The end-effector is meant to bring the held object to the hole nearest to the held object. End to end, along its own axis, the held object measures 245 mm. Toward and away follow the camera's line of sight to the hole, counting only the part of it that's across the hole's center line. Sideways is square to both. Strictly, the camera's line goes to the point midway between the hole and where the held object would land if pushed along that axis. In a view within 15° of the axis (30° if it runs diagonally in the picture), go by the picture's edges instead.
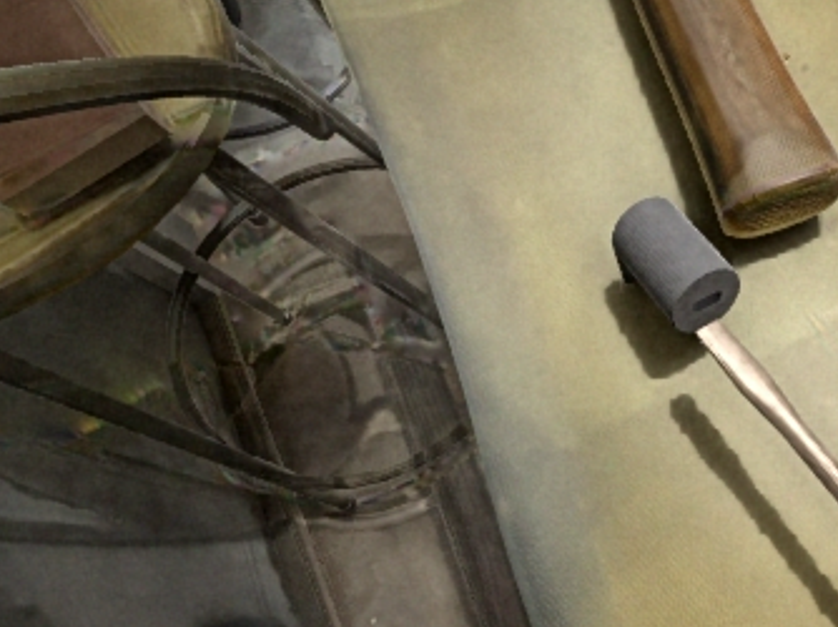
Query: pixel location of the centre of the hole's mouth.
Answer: x=707, y=301
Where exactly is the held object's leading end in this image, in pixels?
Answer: x=707, y=326
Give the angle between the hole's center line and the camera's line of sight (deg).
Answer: 56°
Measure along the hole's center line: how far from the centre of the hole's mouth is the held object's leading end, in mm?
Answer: 9.7 mm
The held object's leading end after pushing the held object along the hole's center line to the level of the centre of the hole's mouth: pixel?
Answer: x=685, y=301
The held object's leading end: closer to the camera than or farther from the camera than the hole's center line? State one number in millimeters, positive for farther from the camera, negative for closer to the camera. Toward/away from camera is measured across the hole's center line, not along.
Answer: -6.4
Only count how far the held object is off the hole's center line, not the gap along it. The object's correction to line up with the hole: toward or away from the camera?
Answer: Away
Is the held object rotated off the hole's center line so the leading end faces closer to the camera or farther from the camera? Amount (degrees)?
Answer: closer, 11°
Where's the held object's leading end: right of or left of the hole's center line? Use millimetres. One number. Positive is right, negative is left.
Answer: -4.0
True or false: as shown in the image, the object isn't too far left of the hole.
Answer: False
